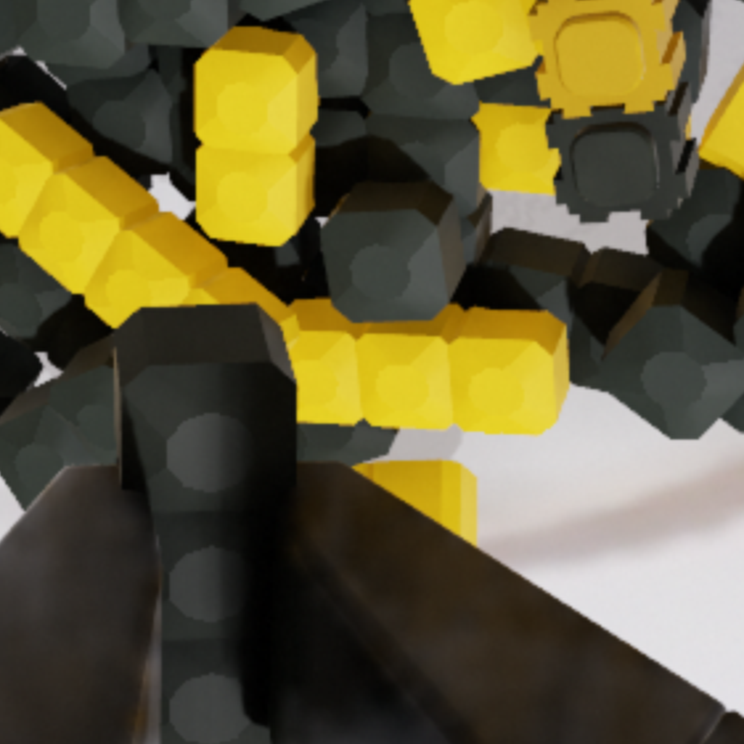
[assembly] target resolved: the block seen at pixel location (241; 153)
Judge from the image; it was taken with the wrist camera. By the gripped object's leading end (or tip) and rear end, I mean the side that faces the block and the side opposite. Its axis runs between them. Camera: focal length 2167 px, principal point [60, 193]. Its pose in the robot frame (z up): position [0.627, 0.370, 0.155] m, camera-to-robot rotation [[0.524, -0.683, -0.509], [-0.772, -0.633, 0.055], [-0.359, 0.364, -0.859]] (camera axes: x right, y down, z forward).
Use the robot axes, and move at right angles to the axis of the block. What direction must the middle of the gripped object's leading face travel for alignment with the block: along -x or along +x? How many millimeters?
4.6 mm -x

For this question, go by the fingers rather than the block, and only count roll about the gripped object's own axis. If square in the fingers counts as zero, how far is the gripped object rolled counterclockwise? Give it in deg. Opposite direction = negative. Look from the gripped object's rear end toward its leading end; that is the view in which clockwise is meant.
+1

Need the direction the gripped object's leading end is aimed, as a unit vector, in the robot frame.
[-0.22, 0.32, -0.92]

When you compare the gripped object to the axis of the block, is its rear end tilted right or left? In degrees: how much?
23° right

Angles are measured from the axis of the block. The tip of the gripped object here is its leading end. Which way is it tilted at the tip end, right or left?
left

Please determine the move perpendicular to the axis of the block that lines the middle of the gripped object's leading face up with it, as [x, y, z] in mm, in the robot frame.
[-4.6, 9.9, 0.0]

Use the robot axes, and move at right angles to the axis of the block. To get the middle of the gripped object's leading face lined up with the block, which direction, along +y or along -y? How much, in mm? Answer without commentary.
9.9 mm +y

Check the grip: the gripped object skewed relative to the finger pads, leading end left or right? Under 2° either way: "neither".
neither
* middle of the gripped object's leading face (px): [197, 505]
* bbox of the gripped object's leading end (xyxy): [112, 301, 281, 693]
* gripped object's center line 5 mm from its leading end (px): [206, 557]
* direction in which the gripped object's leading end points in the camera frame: [-0.03, -0.38, 0.92]
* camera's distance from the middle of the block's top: 15.4 cm
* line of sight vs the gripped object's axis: 31°
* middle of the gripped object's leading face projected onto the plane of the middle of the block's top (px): [389, 198]
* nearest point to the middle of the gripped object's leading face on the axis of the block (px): [5, 438]
